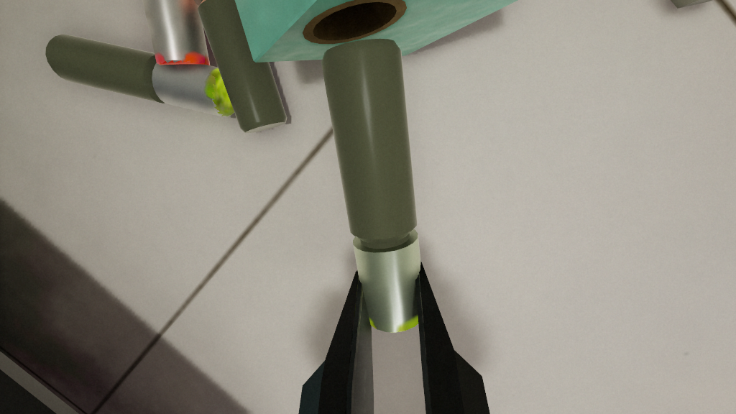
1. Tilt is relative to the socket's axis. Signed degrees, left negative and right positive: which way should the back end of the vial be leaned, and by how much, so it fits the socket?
+5.5°

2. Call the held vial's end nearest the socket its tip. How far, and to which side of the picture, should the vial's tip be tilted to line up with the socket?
5.5° to the left

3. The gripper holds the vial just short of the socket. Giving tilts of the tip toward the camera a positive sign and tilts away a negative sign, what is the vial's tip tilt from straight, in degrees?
+3.3°

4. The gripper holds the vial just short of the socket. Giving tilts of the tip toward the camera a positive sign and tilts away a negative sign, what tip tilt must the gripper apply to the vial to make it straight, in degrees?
-3.3°
